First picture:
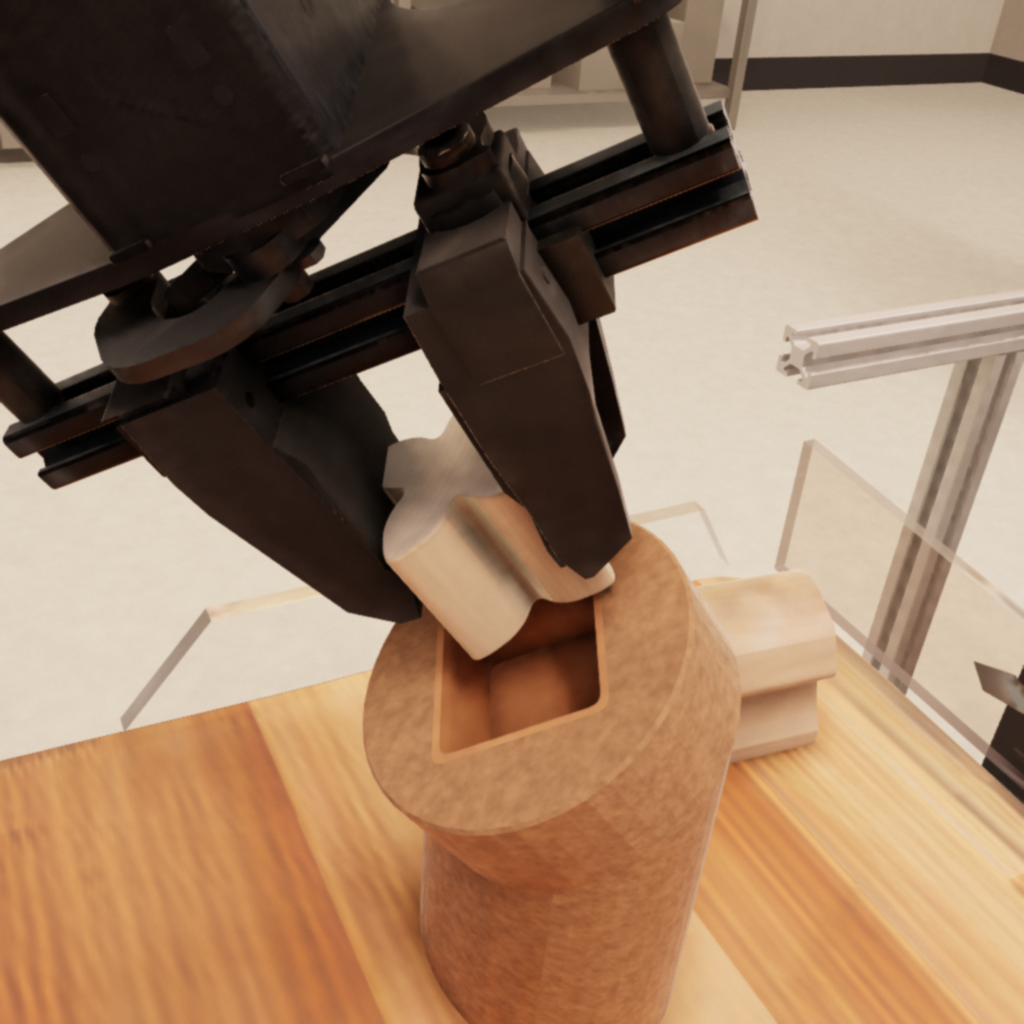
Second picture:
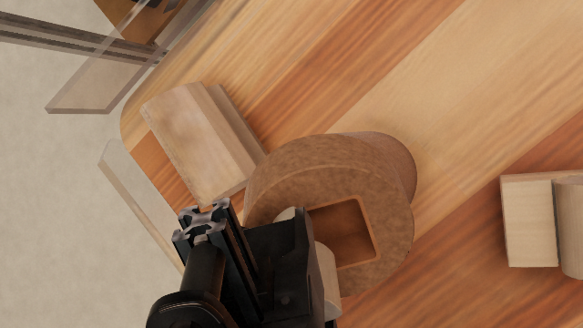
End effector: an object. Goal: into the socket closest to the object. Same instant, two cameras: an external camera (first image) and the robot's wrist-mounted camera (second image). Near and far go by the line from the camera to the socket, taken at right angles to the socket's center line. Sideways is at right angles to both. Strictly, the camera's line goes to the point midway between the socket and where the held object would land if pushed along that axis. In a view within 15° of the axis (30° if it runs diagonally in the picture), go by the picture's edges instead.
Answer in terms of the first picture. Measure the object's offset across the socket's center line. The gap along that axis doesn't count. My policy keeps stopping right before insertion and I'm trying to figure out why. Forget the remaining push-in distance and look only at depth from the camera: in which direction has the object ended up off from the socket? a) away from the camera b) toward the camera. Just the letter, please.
a

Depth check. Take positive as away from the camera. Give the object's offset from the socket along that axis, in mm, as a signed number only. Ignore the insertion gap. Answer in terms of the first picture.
+11.0

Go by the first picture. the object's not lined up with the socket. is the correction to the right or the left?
to the left

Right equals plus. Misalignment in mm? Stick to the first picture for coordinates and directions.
9.4 mm

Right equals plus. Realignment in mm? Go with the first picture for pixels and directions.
-9.4 mm

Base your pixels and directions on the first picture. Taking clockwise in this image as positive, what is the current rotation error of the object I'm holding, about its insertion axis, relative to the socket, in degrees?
-14°

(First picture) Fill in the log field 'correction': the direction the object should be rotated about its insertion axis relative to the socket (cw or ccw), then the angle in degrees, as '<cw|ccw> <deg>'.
cw 14

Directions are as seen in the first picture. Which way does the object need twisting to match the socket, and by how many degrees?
Clockwise, 14°
